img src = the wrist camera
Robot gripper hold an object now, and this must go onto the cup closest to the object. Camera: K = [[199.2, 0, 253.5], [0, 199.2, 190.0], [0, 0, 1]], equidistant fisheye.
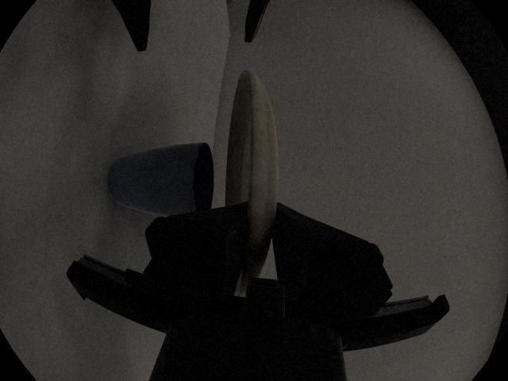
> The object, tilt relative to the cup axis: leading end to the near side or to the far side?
Near side
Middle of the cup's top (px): (205, 181)
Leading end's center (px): (231, 182)
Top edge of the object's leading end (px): (237, 82)
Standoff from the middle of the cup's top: 27.6 mm
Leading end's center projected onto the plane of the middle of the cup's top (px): (201, 182)
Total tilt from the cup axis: 12°
